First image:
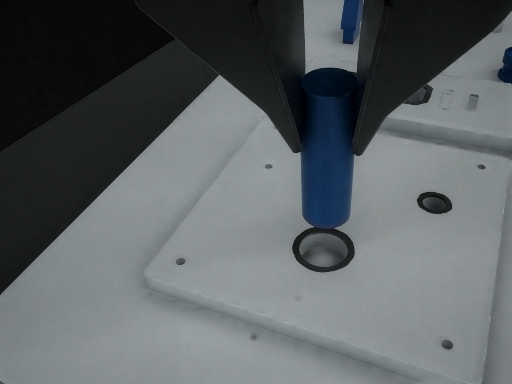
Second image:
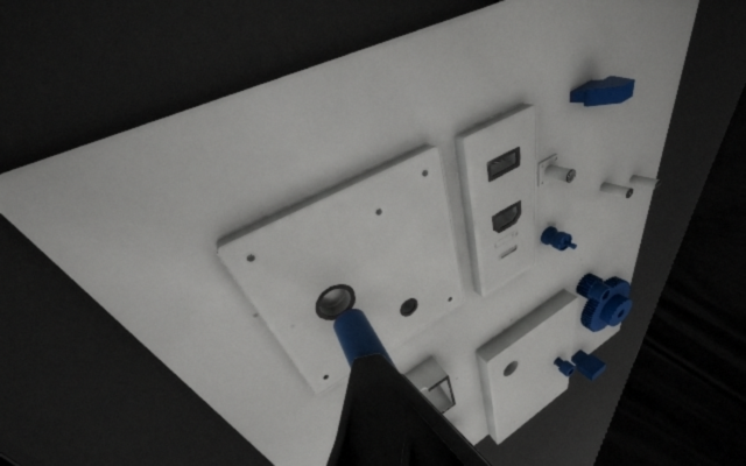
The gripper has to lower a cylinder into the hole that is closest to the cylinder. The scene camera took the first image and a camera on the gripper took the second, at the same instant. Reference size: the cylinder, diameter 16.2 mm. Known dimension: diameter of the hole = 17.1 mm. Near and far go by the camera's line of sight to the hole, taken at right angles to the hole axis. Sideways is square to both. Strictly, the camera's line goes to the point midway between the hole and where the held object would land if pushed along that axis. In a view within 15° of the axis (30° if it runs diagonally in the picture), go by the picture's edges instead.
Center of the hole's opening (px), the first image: [323, 248]
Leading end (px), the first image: [326, 212]
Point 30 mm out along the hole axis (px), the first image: [326, 182]
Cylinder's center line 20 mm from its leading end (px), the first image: [327, 166]
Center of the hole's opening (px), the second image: [335, 302]
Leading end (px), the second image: [349, 322]
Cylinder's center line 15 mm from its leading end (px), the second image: [360, 344]
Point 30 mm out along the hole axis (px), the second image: [358, 341]
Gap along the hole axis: 16.6 mm
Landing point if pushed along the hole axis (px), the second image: [337, 302]
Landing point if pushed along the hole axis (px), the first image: [324, 246]
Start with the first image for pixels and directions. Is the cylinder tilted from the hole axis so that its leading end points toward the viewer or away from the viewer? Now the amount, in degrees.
Away, 3°
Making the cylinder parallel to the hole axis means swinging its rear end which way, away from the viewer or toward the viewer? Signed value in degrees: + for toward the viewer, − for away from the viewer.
-3
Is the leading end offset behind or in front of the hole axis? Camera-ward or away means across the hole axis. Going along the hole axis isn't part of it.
Behind
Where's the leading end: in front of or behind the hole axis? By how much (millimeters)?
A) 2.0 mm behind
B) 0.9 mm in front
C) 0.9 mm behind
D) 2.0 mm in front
C
